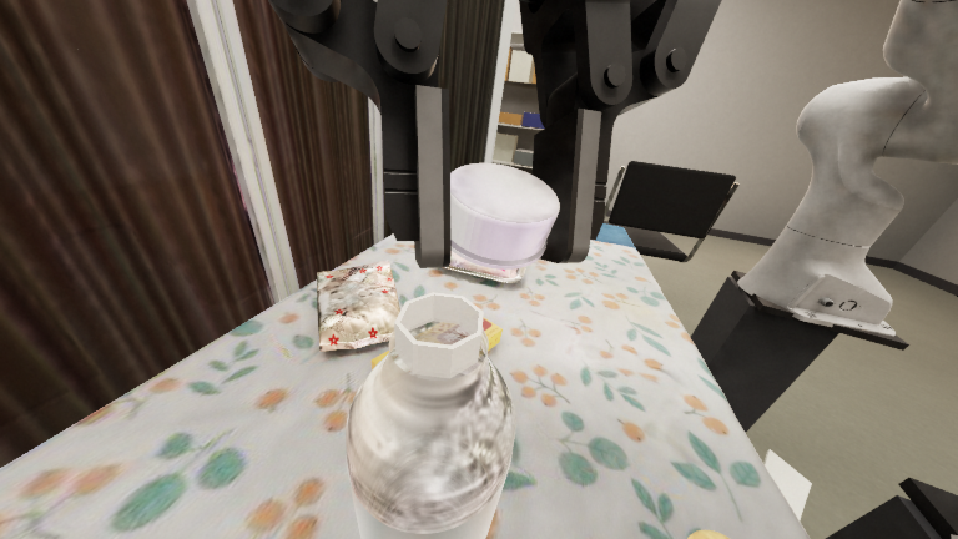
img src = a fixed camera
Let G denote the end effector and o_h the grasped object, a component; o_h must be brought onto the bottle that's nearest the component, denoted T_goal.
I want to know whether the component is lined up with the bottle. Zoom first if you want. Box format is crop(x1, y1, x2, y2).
crop(340, 120, 650, 430)
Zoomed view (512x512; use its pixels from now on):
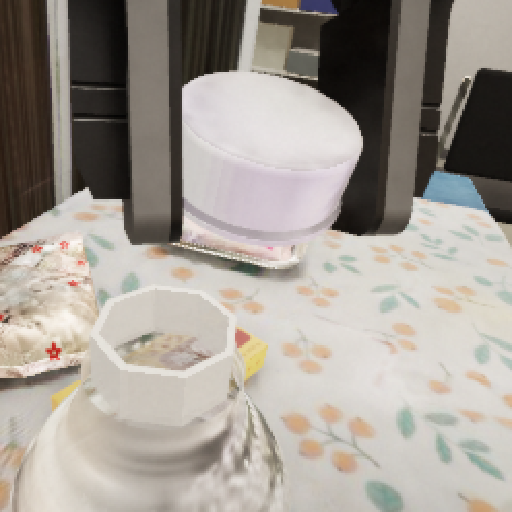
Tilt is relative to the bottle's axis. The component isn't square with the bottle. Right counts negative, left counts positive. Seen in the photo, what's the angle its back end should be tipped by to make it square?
4°
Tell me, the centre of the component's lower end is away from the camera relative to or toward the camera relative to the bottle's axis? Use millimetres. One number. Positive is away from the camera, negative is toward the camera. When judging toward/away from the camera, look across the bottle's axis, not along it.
+12
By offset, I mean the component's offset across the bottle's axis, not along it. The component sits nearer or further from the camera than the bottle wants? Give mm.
Further, 12 mm.
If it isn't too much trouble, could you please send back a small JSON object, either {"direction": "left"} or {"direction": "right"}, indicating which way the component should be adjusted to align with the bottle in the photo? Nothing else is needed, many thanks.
{"direction": "left"}
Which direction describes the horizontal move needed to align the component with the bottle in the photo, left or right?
Left
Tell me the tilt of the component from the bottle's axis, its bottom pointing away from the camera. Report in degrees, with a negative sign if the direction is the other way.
+15
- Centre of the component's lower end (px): x=251, y=184
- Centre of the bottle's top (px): x=167, y=324
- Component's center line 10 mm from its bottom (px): x=264, y=134
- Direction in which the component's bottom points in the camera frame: [-0.18, 0.71, 0.68]
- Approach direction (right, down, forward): [-0.12, 0.87, 0.47]
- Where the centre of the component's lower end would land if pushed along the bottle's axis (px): x=235, y=293
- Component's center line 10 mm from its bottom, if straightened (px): x=259, y=127
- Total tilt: 16°
